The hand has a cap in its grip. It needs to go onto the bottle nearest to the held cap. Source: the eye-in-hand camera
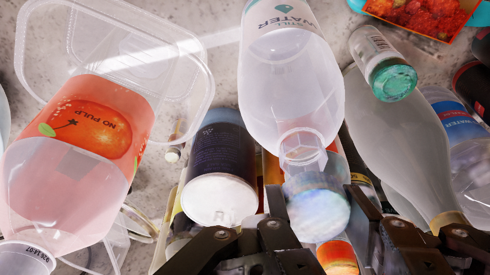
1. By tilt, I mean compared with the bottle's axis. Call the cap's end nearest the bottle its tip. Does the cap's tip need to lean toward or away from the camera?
It needs to lean toward the camera.
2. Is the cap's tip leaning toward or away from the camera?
It's leaning away from the camera.
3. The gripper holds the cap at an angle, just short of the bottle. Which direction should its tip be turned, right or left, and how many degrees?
Right, 3 degrees
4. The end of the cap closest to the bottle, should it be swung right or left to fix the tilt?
It should be swung right.
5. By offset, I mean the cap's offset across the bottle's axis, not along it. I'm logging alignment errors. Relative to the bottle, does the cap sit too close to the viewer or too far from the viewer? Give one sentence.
It sits too close to the viewer.
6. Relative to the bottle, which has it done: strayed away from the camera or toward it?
toward
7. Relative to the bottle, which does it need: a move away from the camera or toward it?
away
